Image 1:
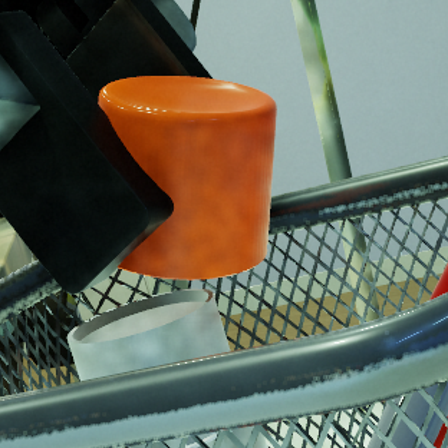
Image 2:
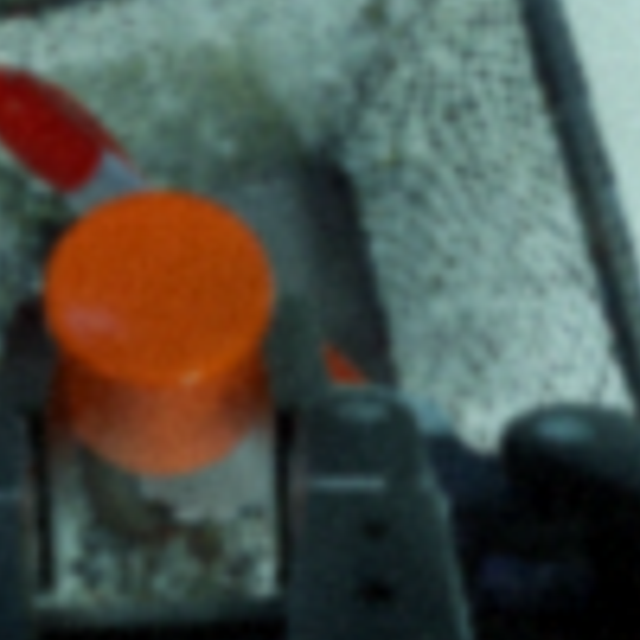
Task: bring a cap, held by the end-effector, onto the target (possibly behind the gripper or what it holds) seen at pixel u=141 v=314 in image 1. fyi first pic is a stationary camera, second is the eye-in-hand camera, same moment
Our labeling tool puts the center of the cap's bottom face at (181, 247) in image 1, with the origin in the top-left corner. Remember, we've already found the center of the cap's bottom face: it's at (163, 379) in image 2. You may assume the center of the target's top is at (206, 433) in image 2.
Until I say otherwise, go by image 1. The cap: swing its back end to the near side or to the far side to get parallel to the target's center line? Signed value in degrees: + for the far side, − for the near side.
13

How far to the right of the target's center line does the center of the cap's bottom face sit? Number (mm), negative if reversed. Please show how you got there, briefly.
Bottom at (181, 247), target at (141, 314)
Gap along the axis ≈ 8.4 mm
Pushed straight on, it lands at (196, 296)
Its miss has a component of 58.3 px right
Scale that way ≈ 6.4 px/mm
Offset = 58.3 / 6.4 = 9.1 mm
=> 9.1

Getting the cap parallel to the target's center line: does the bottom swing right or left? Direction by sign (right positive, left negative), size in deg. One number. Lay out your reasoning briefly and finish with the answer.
Bottom at (181, 247)
20 mm back along its center line: (188, 126)
If it were straight, that would be at (145, 126)
The difference has a component of 39.6 px right
At about 6.55 px/mm, that's 39.6 / 6.55 = 6.0 mm
Its back end leans asin(6.0 / 20) = 17° that way, so its bottom points left
=> 17
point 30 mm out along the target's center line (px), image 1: (84, 132)
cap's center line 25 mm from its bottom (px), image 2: (157, 283)
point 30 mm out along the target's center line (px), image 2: (215, 423)
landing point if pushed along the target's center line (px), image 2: (162, 383)

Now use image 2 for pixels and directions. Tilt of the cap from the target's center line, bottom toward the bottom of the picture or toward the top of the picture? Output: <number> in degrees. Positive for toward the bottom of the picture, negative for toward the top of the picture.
22

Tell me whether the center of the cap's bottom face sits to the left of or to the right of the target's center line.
left
